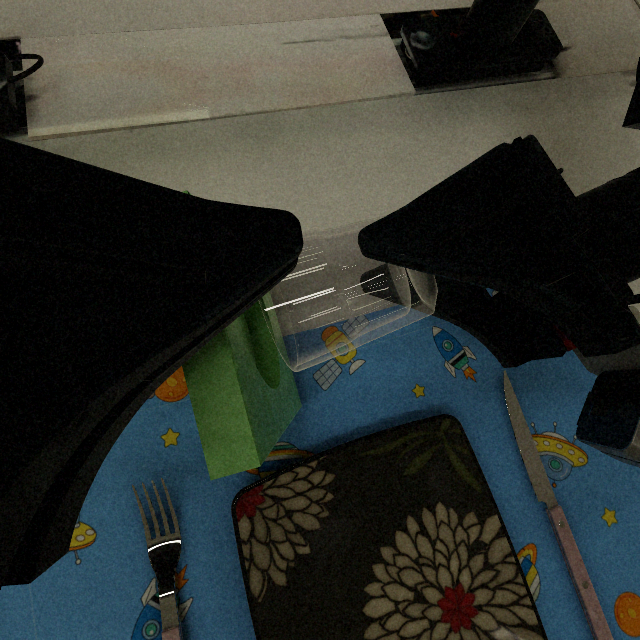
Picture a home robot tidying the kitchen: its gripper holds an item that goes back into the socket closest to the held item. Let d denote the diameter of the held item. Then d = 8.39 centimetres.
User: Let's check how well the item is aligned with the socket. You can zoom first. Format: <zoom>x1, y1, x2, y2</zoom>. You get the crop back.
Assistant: <zoom>220, 230, 500, 510</zoom>
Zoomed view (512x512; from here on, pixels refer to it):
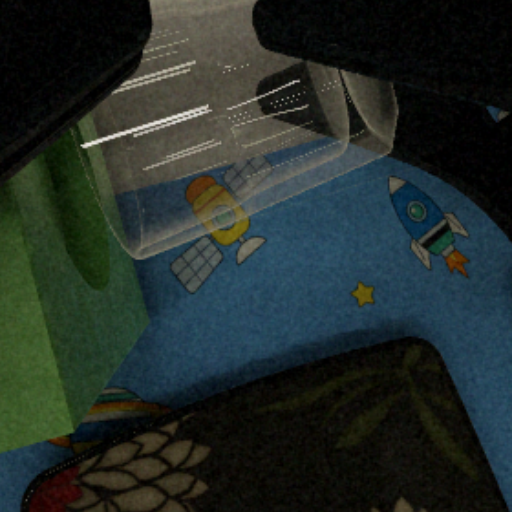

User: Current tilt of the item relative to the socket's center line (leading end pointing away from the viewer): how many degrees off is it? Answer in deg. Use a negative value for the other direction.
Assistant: 2

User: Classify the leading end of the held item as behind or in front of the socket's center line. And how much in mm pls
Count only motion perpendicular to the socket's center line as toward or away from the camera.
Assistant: Can't tell exactly from this view: probably between 10 mm in front and 3 mm behind. I'd look again from closer, or from another side.

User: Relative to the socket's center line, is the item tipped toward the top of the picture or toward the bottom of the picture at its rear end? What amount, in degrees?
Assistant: up, 1 degree
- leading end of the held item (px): (102, 142)
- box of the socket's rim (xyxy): [18, 48, 109, 290]
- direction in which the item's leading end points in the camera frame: [-0.95, 0.30, 0.07]
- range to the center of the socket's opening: 22.0 cm
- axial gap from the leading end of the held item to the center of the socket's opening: 13 mm
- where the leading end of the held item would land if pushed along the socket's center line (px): (65, 153)
